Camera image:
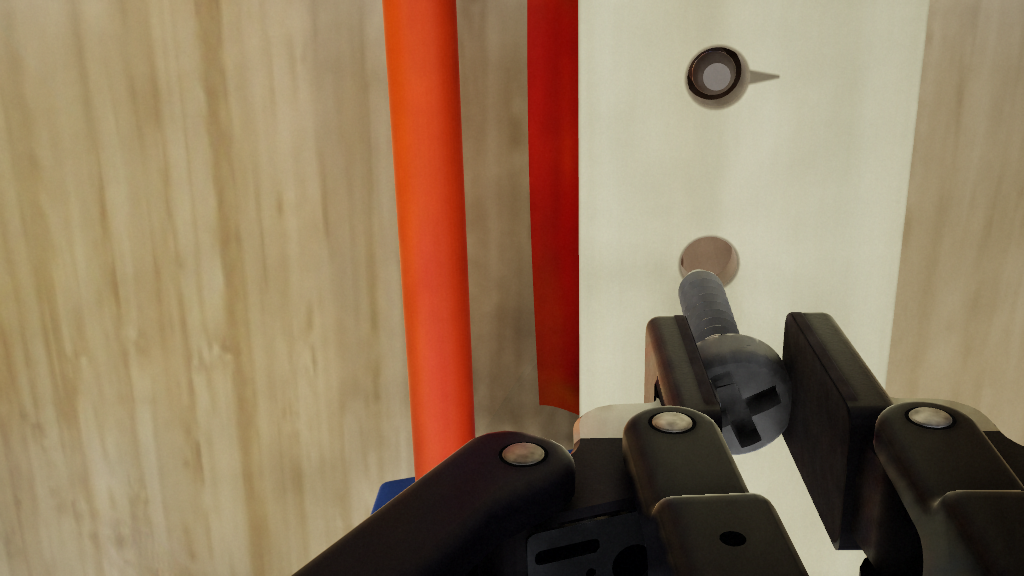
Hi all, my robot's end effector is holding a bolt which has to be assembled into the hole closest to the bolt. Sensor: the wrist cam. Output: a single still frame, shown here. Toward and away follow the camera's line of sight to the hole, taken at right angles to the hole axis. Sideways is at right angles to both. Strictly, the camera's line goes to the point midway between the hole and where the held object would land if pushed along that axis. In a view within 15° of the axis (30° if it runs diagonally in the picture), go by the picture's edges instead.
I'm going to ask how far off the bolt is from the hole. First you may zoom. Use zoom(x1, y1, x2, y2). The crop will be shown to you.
zoom(570, 220, 760, 410)
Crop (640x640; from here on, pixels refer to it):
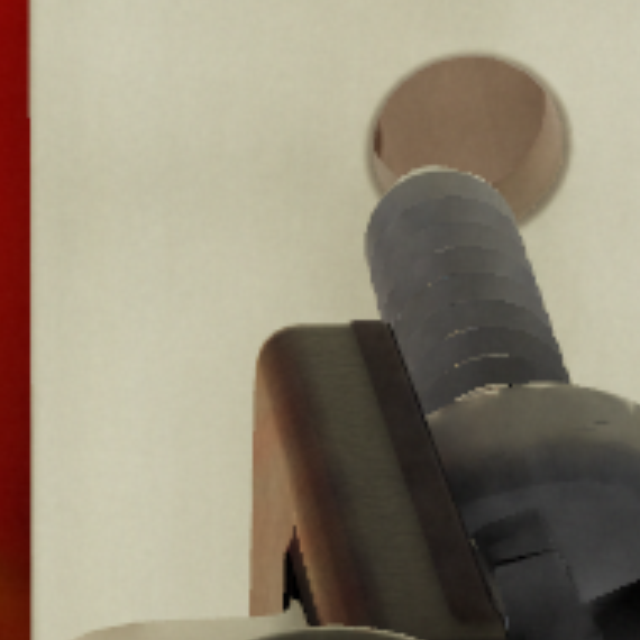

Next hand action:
Swing the bolt's tail end 4 degrees towards the camera, pivoting on its leading end. Move the bolt 3.3 mm right and 2.1 mm away from the camera. Then push it straight in.

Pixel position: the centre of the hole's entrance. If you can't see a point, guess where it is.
(468, 148)

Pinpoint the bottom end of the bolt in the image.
(431, 208)

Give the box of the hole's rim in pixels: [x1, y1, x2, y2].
[372, 58, 564, 237]

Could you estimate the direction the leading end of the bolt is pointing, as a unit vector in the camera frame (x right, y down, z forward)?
[0.04, -0.42, 0.91]

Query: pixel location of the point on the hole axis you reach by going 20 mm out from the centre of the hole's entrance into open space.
(508, 262)

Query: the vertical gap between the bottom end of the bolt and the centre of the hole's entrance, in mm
13.1 mm

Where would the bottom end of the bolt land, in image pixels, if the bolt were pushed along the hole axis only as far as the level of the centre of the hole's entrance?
(408, 136)
